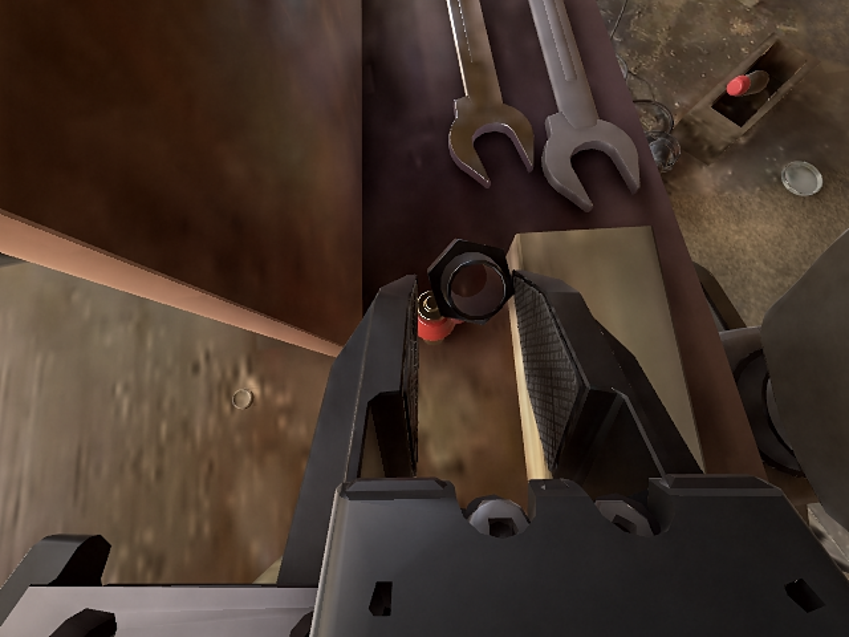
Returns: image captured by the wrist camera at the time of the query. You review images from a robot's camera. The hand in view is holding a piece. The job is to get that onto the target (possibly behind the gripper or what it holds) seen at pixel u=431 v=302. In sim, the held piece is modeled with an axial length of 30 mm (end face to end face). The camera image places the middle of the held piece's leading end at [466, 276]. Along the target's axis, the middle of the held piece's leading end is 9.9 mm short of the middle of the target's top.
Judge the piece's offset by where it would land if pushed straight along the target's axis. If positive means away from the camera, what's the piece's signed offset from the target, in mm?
+6.4 mm

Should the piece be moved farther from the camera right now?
No

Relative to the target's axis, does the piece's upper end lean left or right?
Right

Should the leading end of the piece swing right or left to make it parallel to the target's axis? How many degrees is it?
Right, 3.1°

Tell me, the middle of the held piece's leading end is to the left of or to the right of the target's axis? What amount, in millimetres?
Right, 10.4 mm

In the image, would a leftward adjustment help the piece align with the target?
Yes

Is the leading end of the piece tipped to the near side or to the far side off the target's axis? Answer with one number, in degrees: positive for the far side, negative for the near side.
26.5

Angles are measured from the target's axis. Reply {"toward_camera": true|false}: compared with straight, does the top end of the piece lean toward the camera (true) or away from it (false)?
{"toward_camera": true}

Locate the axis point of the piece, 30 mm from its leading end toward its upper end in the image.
[477, 290]

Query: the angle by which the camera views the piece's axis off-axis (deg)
8.1°

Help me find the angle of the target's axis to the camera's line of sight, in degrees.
16.6°

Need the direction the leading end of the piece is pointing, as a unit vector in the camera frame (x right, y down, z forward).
[0.02, -0.22, 0.98]

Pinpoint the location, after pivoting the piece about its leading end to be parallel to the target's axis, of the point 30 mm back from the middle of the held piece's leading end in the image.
[476, 232]

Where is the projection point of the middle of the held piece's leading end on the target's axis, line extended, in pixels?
[431, 293]

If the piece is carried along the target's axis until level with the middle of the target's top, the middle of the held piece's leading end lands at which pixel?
[464, 287]
